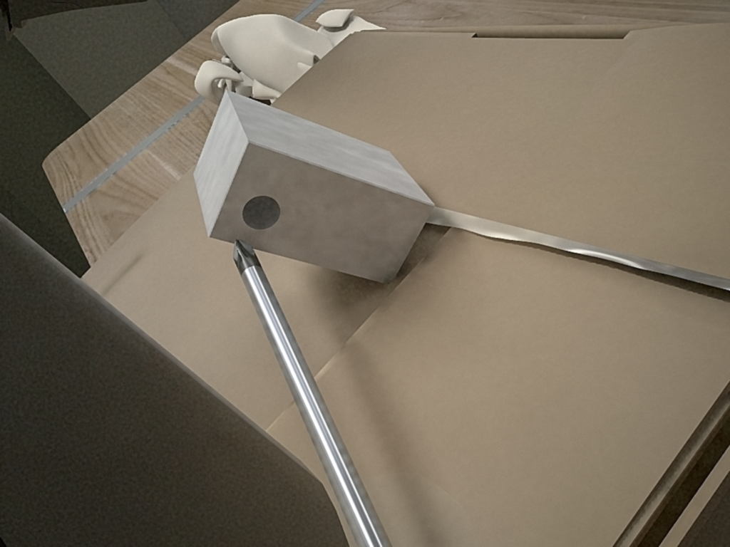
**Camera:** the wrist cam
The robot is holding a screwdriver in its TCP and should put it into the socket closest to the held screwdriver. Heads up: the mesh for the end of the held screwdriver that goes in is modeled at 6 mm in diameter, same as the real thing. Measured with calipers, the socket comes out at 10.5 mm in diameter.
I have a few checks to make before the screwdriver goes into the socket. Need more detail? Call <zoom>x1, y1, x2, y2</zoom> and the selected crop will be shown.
<zoom>160, 180, 300, 320</zoom>
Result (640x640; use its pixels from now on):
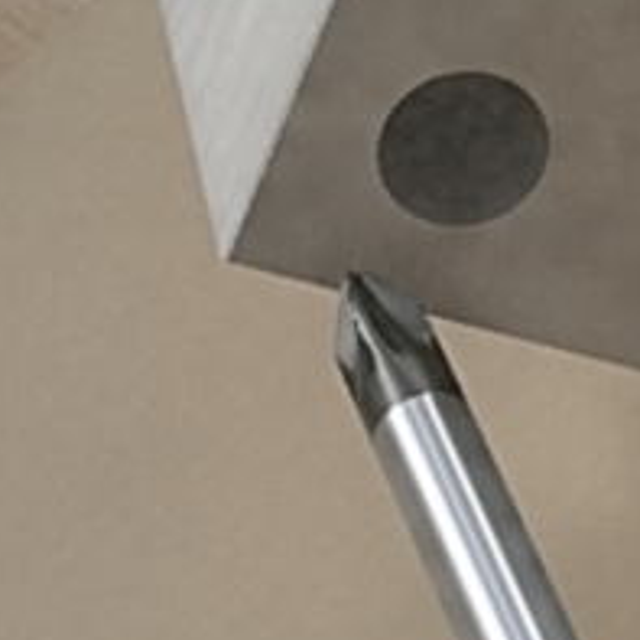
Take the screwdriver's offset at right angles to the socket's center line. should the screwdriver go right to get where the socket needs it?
yes
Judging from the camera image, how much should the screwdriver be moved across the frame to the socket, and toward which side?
8.7 mm toward the right
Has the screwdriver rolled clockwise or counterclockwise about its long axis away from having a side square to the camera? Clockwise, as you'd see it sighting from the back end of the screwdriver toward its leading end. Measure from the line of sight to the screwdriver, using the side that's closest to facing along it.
Clockwise
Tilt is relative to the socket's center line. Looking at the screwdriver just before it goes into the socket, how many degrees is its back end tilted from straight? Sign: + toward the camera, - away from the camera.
-12°
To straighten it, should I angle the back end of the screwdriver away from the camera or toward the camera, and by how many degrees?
Toward the camera, 12 degrees
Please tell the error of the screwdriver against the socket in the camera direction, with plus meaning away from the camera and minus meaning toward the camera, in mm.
+4.6 mm
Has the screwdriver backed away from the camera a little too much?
Yes
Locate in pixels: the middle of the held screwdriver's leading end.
(354,278)
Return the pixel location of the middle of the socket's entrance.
(464,149)
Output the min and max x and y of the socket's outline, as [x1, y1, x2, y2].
[377, 71, 548, 226]
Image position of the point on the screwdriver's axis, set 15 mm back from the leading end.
(428,443)
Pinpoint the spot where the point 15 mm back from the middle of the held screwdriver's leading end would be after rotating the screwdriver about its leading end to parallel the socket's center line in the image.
(395,410)
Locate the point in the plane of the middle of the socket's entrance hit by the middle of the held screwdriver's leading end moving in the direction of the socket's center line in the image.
(348,256)
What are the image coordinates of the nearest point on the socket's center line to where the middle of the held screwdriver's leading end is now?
(471,170)
